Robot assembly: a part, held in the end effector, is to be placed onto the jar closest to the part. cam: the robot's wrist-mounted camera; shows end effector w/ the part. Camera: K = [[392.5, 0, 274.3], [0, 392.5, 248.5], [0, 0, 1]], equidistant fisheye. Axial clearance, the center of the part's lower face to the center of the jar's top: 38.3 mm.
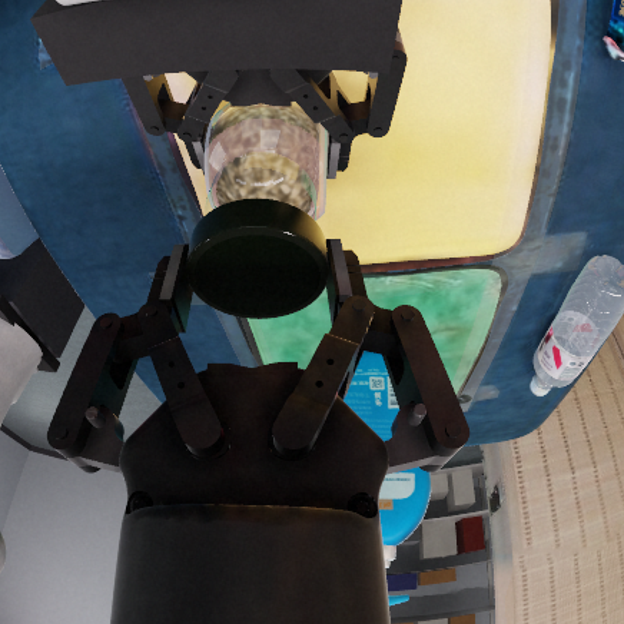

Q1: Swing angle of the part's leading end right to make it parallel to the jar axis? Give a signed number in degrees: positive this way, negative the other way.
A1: 6
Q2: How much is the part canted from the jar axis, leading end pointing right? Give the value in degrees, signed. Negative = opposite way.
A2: -6
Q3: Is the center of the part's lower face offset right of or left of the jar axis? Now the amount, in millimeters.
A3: 2 mm right
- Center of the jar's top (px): (261, 204)
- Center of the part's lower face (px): (258, 250)
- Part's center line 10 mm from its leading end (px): (257, 266)
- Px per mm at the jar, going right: 1.8
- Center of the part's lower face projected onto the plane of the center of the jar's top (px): (266, 204)
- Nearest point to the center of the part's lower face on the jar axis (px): (252, 250)
